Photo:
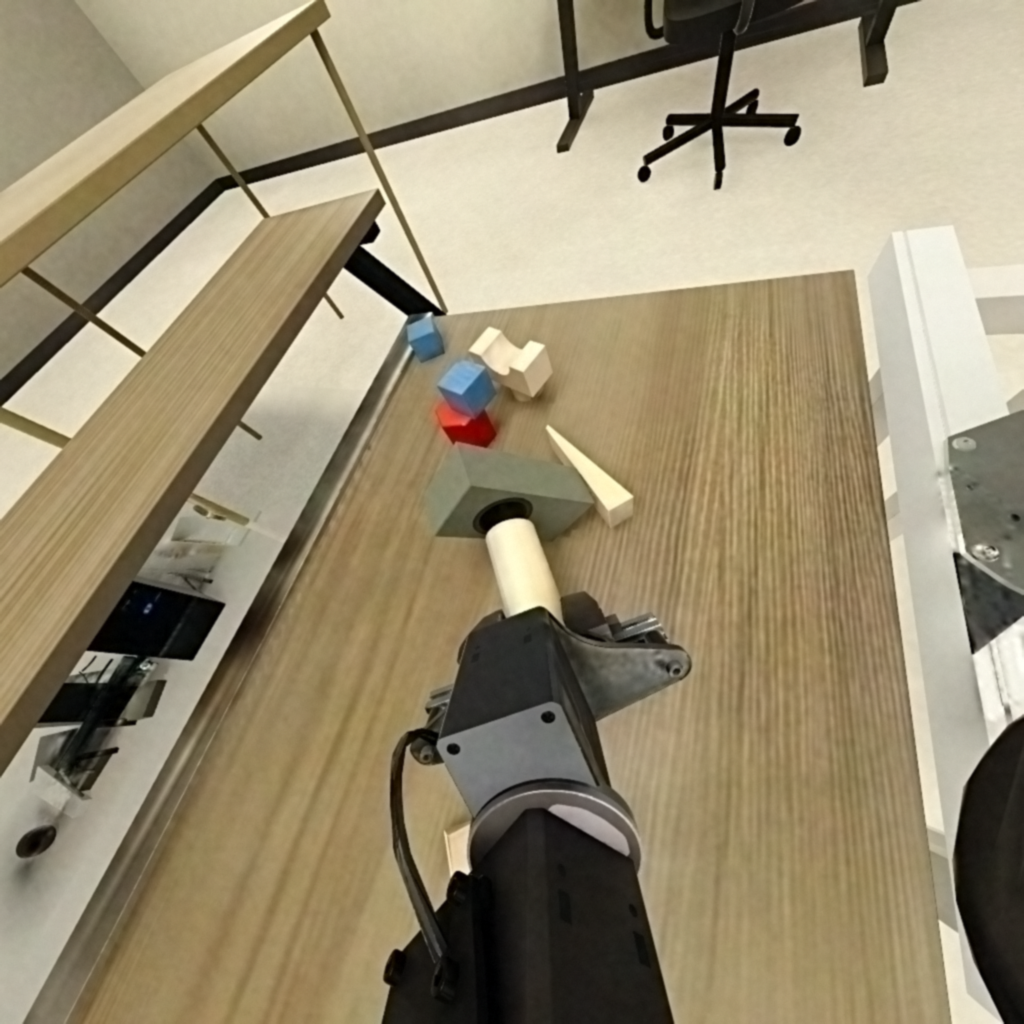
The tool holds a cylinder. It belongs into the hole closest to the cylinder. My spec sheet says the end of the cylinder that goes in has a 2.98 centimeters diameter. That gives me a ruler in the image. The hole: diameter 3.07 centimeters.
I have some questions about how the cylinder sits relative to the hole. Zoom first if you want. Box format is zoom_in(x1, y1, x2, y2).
zoom_in(430, 480, 580, 630)
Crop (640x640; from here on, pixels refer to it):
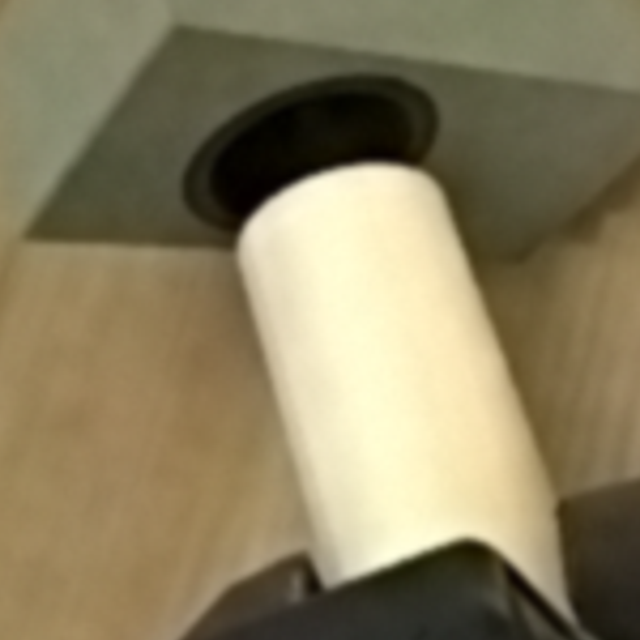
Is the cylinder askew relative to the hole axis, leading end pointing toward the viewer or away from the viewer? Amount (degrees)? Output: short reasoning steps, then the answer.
If it were straight, the cylinder would be seen about 62° from end-on
It's seen about 60° from end-on
Its rear end leans 62 - 60 = 2° toward the viewer, so its leading end points away from the viewer
=> Away, 2°
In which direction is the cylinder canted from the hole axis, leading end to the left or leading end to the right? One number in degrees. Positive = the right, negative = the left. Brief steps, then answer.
Leading end at (340, 224)
30 mm back along its center line: (402, 418)
If it were straight, that would be at (411, 418)
The difference has a component of 9.3 px to the left
At about 7.83 px/mm, that's 9.3 / 7.83 = 1.2 mm
Its rear end leans asin(1.2 / 30) = 2° that way, so its leading end points to the right
=> 2
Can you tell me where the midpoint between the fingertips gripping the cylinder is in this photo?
(463, 597)
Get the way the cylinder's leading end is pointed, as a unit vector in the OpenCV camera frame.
[-0.26, -0.80, 0.54]
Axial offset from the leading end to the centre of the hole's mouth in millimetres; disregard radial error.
11.3 mm
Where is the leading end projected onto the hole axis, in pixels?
(337, 225)
